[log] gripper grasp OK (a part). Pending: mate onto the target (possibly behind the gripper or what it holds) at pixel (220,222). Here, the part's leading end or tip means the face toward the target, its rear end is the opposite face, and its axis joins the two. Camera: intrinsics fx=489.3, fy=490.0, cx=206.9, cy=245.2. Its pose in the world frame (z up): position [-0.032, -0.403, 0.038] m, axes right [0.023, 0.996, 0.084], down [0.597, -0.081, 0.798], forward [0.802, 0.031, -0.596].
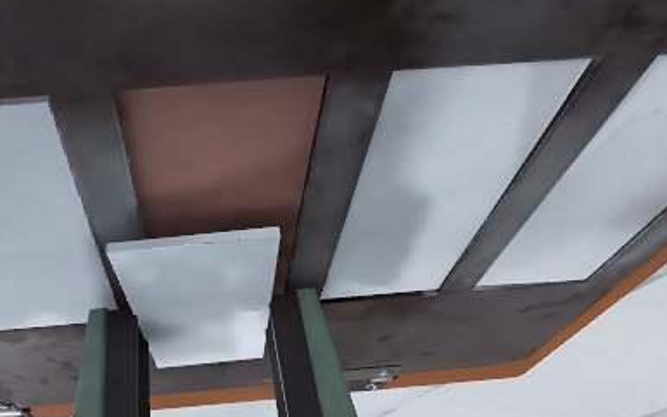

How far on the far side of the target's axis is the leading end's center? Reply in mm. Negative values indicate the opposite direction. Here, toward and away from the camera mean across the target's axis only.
+29.0

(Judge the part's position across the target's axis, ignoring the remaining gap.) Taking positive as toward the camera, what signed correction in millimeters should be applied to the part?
+29.0 mm

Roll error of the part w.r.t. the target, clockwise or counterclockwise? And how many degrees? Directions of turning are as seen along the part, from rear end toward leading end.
counterclockwise, 2°

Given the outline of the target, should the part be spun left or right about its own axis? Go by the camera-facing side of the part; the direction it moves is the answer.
right

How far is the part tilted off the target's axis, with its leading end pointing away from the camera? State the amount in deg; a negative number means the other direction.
-5

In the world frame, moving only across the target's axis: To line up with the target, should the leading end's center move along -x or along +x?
-x

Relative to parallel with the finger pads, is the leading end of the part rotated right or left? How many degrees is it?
Hard to tell from this view: somewhere between 12° left and 36° right. I'd look again from closer, or from another side.

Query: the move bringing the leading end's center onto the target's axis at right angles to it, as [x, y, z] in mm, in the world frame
[-29.3, 5.3, 0.0]

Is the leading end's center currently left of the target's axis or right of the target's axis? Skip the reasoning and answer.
left

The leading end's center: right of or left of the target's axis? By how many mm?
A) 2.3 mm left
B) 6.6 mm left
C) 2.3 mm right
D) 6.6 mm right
B

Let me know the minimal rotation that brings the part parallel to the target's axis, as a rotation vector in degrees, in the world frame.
[0, -5, 0]
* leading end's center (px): (203, 310)
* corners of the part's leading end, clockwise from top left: (106, 243), (278, 226), (262, 350), (157, 361)
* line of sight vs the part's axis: 66°
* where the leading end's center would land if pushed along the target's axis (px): (201, 291)
